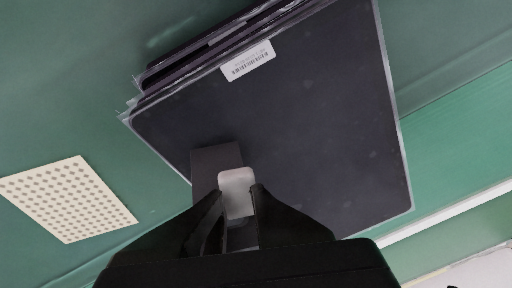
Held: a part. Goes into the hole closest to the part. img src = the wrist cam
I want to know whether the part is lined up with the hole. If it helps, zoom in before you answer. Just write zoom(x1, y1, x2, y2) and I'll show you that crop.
zoom(190, 140, 320, 270)
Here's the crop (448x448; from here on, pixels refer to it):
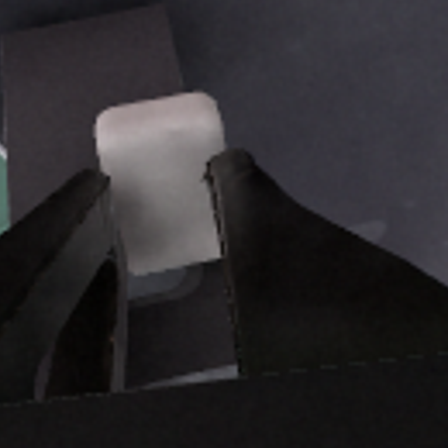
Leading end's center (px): (179, 253)
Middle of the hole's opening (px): (114, 262)
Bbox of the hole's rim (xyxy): [44, 217, 186, 310]
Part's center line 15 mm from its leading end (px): (166, 172)
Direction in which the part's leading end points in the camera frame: [0.11, 0.90, 0.43]
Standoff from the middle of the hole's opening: 2 mm
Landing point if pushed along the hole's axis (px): (180, 261)

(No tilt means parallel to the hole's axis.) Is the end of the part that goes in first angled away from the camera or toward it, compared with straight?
toward

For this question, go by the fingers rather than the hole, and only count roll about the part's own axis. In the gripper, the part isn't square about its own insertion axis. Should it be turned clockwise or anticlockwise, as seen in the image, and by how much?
clockwise, 7°

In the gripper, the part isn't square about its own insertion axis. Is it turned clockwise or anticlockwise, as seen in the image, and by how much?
anticlockwise, 7°

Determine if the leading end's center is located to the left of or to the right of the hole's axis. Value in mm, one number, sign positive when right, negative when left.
10

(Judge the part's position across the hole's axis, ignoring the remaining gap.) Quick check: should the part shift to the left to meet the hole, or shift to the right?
It should shift to the left.

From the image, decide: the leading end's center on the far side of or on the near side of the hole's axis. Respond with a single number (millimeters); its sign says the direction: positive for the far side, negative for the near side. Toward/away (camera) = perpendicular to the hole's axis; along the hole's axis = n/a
-3

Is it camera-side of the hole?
Yes.

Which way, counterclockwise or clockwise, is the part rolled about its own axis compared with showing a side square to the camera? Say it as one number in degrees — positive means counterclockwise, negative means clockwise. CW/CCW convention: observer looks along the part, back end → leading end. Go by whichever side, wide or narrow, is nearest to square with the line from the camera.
1
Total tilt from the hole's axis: 18°
